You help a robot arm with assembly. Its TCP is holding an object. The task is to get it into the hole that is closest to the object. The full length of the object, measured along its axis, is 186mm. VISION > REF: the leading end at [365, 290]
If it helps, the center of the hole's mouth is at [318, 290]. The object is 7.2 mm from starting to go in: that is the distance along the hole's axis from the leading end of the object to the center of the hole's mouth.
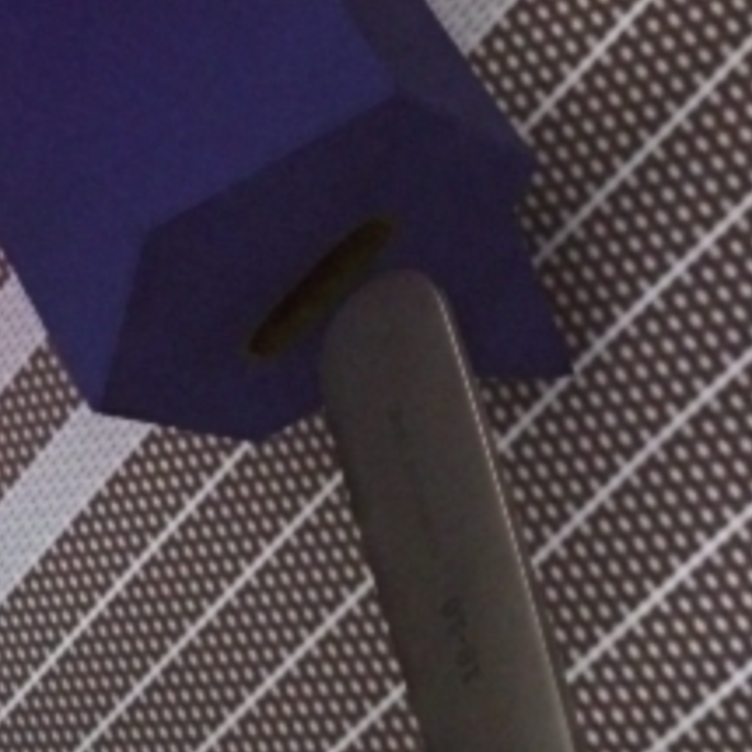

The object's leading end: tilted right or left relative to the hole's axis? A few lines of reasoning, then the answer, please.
Leading end at [365, 290]
30 mm back along its center line: [463, 604]
If it were straight, that would be at [557, 593]
The difference has a component of 85.0 px left
At about 13.71 px/mm, that's 85.0 / 13.71 = 6.2 mm
Its back end leans asin(6.2 / 30) = 12° that way, so its leading end points right
Final answer: Right

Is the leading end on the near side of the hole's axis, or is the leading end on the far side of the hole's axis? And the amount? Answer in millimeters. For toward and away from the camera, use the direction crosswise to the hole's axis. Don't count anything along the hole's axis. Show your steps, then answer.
Leading end at [365, 290], hole at [318, 290]
Gap along the axis ≈ 7.2 mm
Pushed straight in, it lands at [323, 223]
Its miss has a component of 53.5 px to the near side
Scale that way ≈ 6.61 px/mm
Offset = 53.5 / 6.61 = 8.1 mm
Final answer: Near side, 8.1 mm

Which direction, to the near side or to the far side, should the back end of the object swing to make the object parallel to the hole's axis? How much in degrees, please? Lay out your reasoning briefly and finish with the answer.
If it were straight, the object would be seen about 60° from end-on
It's seen about 50° from end-on
Its back end leans 60 - 50 = 10° to the near side, so its leading end points to the far side
Final answer: Far side, 10°

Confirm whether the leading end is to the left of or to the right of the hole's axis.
Right
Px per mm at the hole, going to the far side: 6.3
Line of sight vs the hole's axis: 59°
